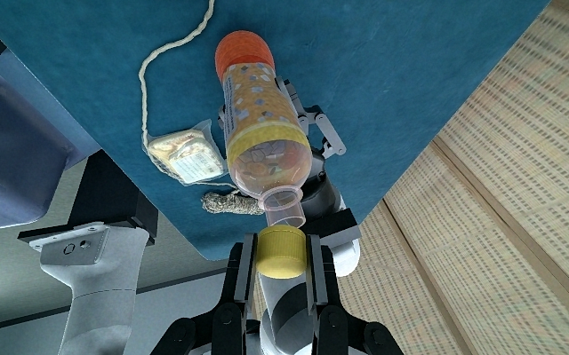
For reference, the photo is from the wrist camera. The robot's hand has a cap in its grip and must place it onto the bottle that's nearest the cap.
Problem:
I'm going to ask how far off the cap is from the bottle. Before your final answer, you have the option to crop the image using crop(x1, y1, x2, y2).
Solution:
crop(220, 190, 320, 290)
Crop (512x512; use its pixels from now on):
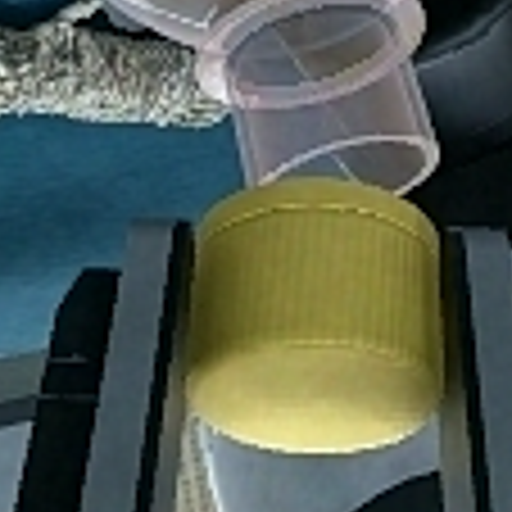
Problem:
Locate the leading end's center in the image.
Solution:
(317, 246)
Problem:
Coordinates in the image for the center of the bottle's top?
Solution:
(346, 180)
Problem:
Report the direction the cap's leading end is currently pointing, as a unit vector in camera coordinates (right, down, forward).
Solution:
[0.02, -0.69, 0.72]
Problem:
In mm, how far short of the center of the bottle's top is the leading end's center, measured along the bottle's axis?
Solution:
7 mm
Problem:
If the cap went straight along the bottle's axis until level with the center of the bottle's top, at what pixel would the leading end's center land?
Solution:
(305, 197)
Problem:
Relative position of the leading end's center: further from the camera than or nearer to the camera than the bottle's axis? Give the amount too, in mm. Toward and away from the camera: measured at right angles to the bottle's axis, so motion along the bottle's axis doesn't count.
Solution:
further, 2 mm
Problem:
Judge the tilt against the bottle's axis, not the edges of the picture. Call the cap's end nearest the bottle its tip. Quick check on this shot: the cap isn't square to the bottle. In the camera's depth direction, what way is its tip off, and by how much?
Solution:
Away from the camera, 14°
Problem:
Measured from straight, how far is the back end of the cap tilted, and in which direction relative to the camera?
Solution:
14°, toward the camera
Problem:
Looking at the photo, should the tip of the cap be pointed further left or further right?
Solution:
It should be pointed further left.
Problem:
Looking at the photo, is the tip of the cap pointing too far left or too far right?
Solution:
It's pointing too far right.
